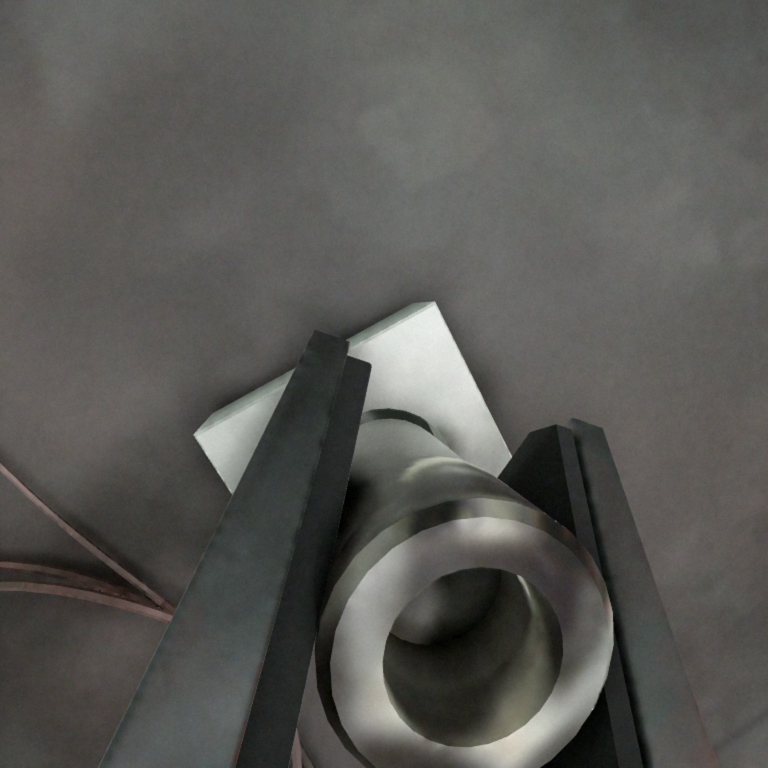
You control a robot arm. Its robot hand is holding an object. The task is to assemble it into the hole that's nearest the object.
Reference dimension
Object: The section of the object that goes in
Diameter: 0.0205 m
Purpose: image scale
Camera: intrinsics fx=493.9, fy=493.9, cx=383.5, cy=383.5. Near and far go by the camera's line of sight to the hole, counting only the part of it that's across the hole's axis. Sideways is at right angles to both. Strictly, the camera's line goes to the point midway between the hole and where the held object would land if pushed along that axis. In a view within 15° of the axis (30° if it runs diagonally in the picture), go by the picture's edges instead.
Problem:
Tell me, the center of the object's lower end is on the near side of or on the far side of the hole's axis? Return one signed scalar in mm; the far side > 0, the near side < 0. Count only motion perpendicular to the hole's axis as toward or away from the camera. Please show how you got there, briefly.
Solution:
Leading end at (388, 483), hole at (383, 480)
Gap along the axis ≈ 1.3 mm
Pushed straight in, it lands at (386, 480)
Its miss has a component of 1.3 px to the far side
Scale that way ≈ 5.94 px/mm
Offset = 1.3 / 5.94 = 0.2 mm
Final answer: 0.2

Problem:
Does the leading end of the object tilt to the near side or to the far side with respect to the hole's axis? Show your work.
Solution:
Leading end at (388, 483)
30 mm back along its center line: (433, 566)
If it were straight, that would be at (438, 588)
The difference has a component of 21.4 px to the near side
At about 9.3 px/mm, that's 21.4 / 9.3 = 2.3 mm
Its back end leans asin(2.3 / 30) = 4° that way, so its leading end points to the far side
Final answer: far side
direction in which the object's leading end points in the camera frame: [-0.14, -0.07, 0.99]
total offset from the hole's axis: 0.5 mm
